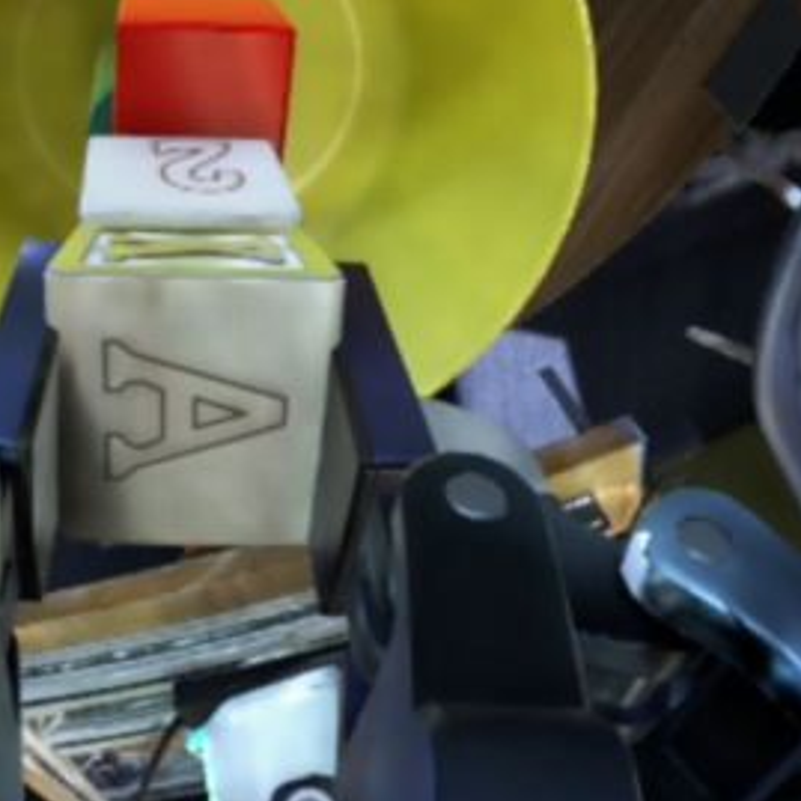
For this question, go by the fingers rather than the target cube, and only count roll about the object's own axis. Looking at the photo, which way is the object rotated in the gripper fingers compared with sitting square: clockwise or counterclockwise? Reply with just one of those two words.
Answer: counterclockwise

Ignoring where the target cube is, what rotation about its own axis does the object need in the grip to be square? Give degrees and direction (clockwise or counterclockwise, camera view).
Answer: 3° clockwise

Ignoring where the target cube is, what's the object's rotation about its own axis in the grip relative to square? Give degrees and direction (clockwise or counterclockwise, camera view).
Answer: 3° counterclockwise

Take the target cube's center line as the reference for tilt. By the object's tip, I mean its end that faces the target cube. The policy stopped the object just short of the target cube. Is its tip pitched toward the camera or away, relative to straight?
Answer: Its tip is pitched away from the camera.

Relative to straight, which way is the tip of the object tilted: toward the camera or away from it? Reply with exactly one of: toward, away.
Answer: away

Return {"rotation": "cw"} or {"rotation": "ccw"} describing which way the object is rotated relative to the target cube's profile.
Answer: {"rotation": "ccw"}
